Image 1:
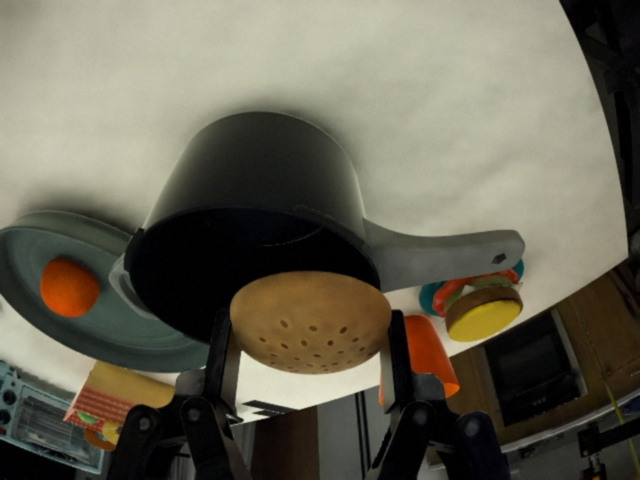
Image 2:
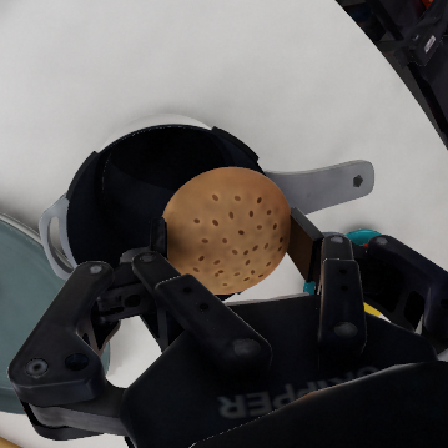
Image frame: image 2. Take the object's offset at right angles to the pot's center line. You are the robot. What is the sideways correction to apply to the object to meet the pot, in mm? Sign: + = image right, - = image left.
-25.9 mm
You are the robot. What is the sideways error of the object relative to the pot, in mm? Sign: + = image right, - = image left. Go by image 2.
+25.9 mm
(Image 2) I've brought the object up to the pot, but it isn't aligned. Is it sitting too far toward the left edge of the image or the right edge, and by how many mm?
The right edge, 25.9 mm
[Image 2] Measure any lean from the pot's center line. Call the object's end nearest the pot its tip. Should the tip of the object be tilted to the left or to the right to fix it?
The tip should be tilted to the left.
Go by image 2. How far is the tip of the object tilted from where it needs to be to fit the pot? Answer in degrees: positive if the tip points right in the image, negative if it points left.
+4°
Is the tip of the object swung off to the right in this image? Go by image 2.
Yes.
